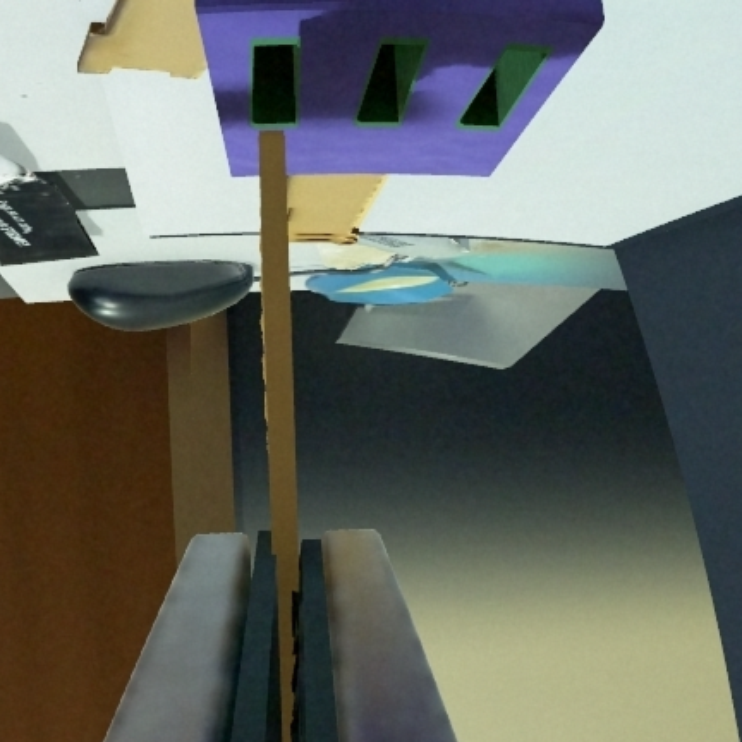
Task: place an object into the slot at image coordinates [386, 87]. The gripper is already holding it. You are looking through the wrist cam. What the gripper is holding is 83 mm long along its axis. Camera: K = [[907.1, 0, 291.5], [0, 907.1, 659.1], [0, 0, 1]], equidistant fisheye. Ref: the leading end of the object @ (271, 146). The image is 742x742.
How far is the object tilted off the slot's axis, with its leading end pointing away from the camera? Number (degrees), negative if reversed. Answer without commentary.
0
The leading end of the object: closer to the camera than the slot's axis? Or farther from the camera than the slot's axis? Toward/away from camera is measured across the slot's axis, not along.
closer
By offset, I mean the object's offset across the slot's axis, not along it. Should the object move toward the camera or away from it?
away
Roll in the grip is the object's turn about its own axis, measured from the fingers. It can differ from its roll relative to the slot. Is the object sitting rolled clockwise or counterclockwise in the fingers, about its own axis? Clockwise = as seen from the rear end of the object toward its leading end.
clockwise
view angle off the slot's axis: 67 degrees
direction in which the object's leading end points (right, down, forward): [-0.03, -0.97, -0.22]
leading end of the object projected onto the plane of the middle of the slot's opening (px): (269, 74)
